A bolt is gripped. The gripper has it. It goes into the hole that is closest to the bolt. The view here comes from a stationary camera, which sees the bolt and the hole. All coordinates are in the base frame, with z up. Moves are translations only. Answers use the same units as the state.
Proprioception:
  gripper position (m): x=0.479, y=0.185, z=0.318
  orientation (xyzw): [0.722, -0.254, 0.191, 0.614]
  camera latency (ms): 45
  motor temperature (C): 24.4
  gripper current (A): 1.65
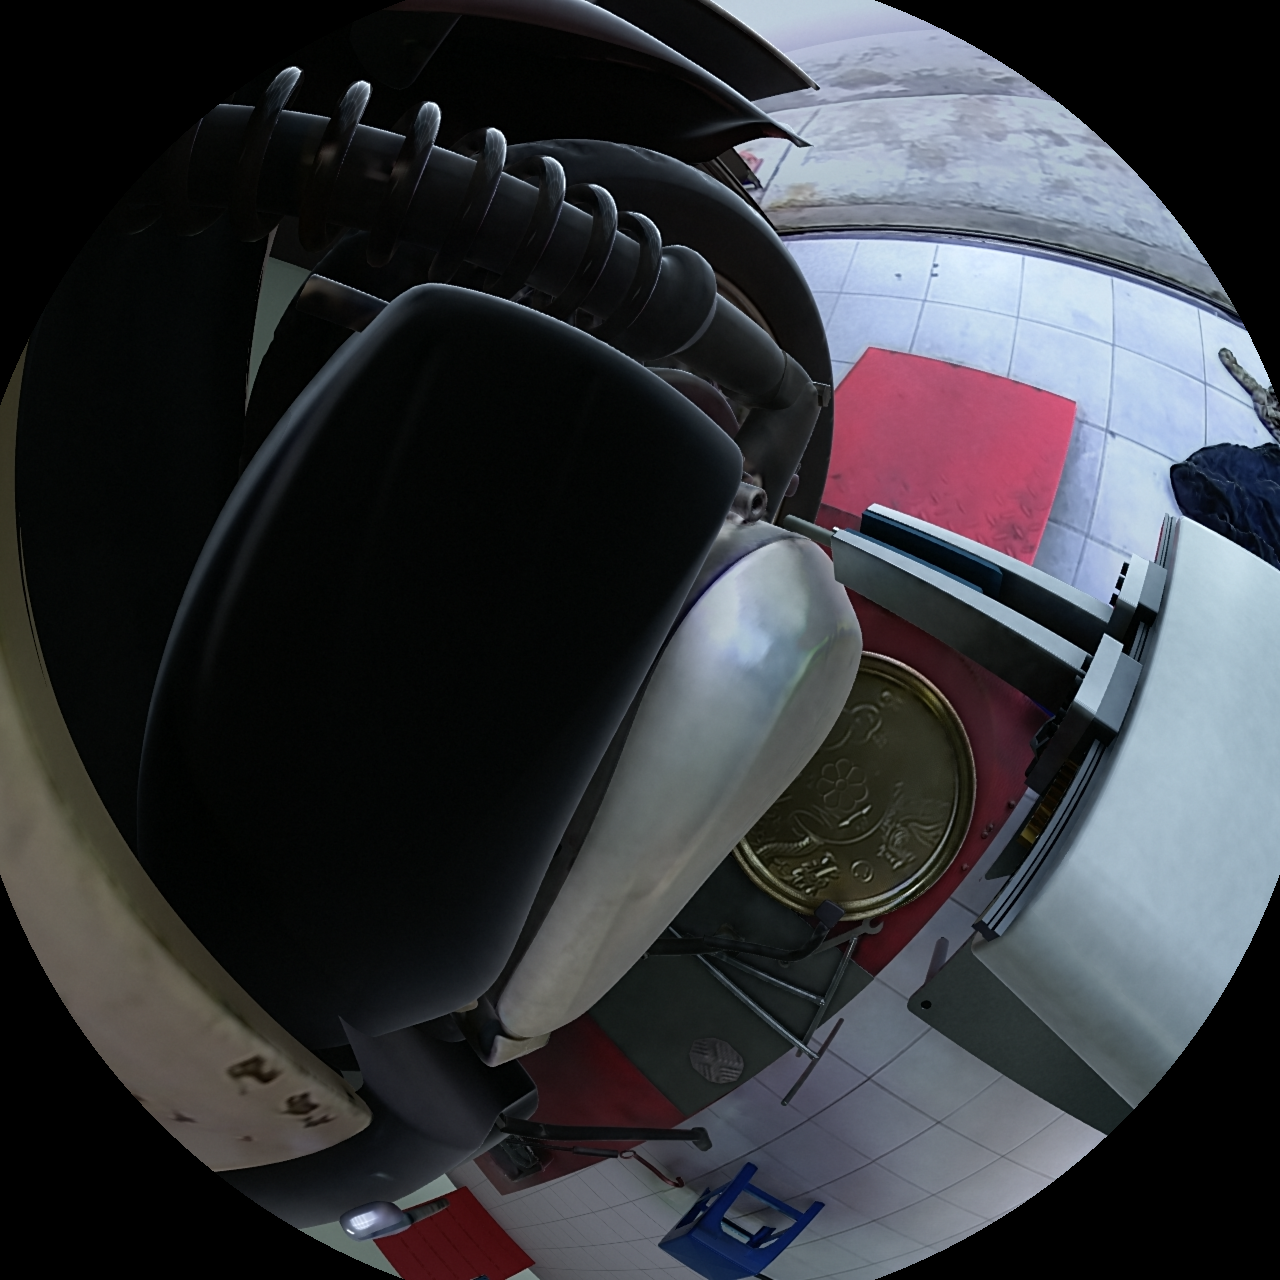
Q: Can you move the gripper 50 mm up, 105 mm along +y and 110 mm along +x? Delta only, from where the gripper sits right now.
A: x=0.110, y=0.105, z=0.050

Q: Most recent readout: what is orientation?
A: [0.722, -0.254, 0.191, 0.614]
